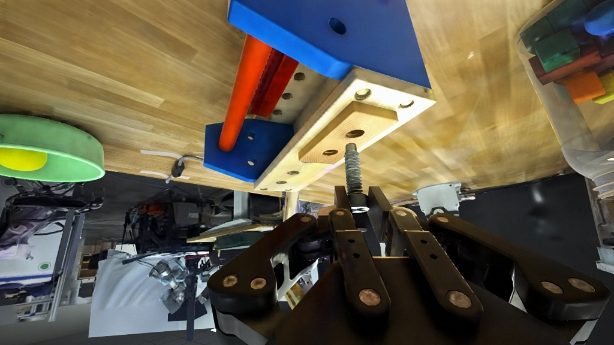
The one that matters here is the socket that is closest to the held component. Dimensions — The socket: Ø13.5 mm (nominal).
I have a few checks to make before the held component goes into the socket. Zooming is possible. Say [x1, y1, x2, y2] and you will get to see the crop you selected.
[300, 90, 400, 190]
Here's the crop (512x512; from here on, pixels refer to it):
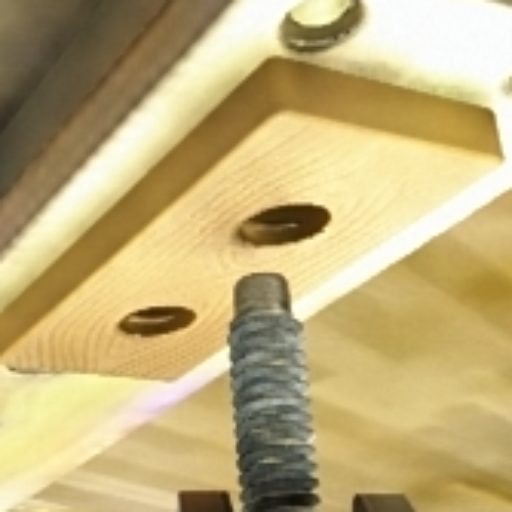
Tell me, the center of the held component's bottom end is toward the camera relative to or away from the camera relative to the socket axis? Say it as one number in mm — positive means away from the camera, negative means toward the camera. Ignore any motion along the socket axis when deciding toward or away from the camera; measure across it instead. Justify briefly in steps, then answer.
Leading end at (260, 282), socket at (285, 226)
Gap along the axis ≈ 5.9 mm
Pushed straight in, it lands at (255, 247)
Its miss has a component of 15.2 px away from the camera
Scale that way ≈ 2.88 px/mm
Offset = 15.2 / 2.88 = 5.3 mm
Final answer: 5.3
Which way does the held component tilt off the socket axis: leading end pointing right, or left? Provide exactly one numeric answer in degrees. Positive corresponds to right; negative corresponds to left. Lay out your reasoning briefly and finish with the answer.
Leading end at (260, 282)
30 mm back along its center line: (277, 470)
If it were straight, that would be at (290, 472)
The difference has a component of 12.3 px left
At about 7.11 px/mm, that's 12.3 / 7.11 = 1.7 mm
Its back end leans asin(1.7 / 30) = 3° that way, so its leading end points right
Final answer: 3
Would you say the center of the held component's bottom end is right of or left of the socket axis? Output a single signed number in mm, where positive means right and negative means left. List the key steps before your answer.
Leading end at (260, 282), socket at (285, 226)
Gap along the axis ≈ 5.9 mm
Pushed straight in, it lands at (255, 247)
Its miss has a component of 33.1 px left
Scale that way ≈ 6.79 px/mm
Offset = 33.1 / 6.79 = 4.9 mm
Final answer: -4.9
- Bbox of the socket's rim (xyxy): [239, 204, 331, 247]
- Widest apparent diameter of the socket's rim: 94 px
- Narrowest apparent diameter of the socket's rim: 40 px
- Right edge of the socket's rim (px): (332, 217)
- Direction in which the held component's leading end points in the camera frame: [-0.02, -0.93, 0.36]
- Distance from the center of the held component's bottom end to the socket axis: 7.2 mm
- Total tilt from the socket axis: 5°
